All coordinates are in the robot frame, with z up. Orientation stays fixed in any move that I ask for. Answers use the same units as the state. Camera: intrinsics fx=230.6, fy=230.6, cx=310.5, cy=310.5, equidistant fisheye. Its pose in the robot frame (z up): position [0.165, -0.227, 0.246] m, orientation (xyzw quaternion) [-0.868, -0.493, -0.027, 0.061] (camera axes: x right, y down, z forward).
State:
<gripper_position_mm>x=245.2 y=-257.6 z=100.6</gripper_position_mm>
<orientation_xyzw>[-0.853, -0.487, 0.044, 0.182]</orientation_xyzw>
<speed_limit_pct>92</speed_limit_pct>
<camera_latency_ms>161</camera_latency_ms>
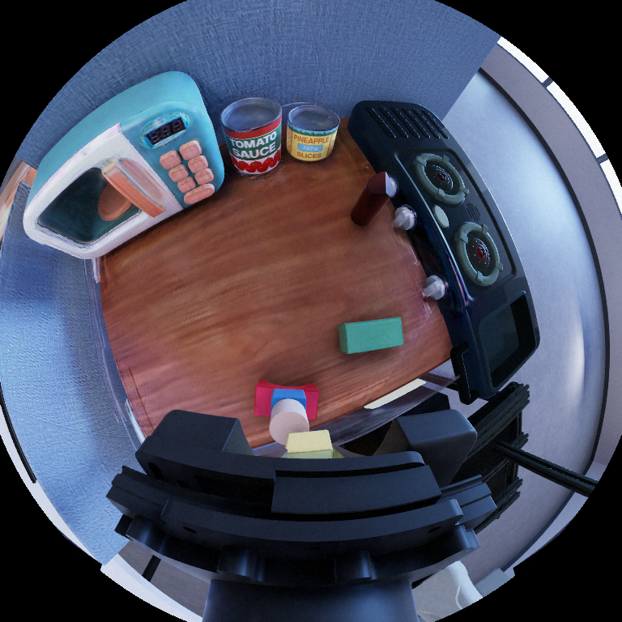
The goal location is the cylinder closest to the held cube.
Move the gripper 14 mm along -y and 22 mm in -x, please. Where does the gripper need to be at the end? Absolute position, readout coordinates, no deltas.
x=223.2 y=-271.6 z=100.6
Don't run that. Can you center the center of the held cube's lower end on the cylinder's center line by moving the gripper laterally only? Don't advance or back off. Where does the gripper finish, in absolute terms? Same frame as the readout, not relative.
x=225.4 y=-262.3 z=100.6
